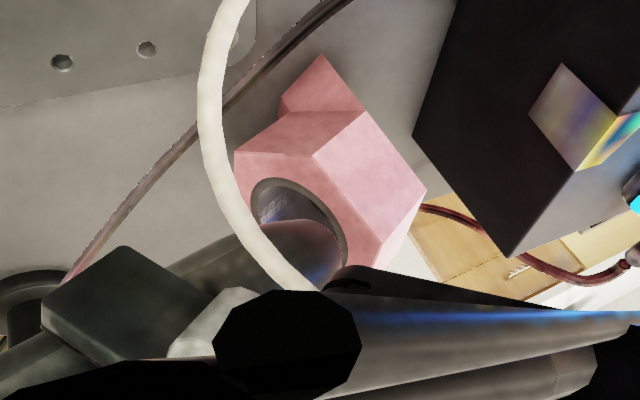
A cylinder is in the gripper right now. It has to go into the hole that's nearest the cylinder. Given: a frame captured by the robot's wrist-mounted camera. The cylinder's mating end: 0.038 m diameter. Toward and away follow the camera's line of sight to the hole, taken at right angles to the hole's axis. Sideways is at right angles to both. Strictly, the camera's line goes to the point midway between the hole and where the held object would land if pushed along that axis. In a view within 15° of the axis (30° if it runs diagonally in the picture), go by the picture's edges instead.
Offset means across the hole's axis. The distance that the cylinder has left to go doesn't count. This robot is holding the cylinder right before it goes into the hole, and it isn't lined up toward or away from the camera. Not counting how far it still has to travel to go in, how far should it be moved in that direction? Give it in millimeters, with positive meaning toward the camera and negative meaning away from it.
-18 mm
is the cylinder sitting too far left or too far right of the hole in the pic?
too far right
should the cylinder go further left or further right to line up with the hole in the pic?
further left
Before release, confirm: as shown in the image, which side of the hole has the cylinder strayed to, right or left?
Right
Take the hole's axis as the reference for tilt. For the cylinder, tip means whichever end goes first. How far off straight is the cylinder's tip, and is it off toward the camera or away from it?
16°, away from the camera
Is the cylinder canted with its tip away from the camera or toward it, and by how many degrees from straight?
Tip away from the camera, 16°
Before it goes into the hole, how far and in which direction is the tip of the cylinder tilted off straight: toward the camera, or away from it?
16° away from the camera
